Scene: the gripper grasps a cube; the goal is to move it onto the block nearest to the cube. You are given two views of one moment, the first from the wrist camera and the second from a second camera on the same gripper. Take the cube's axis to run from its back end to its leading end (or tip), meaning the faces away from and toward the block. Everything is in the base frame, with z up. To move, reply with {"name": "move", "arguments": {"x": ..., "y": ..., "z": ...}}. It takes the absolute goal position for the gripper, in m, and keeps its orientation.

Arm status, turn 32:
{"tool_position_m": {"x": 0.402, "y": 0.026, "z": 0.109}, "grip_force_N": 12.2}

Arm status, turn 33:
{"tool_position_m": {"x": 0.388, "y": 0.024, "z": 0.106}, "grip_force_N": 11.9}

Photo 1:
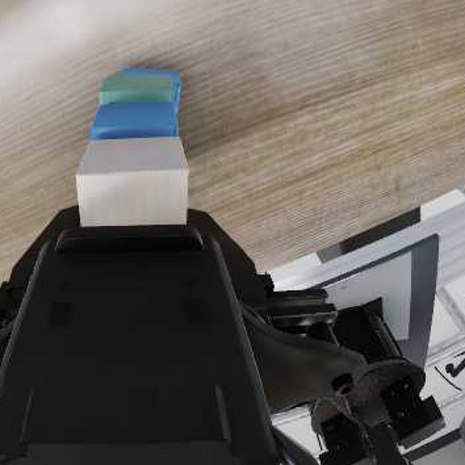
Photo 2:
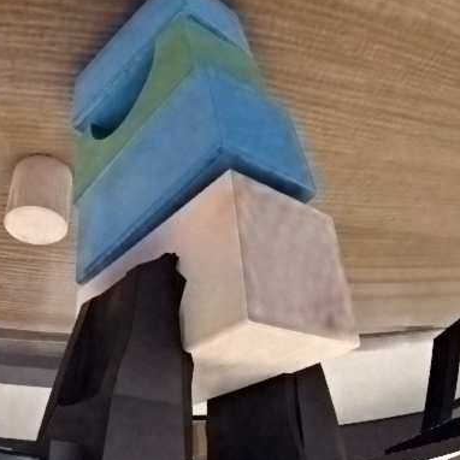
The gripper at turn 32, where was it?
{"x": 0.402, "y": 0.026, "z": 0.109}
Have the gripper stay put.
{"name": "move", "arguments": {"x": 0.388, "y": 0.024, "z": 0.106}}
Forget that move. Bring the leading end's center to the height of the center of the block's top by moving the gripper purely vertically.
{"name": "move", "arguments": {"x": 0.388, "y": 0.024, "z": 0.101}}
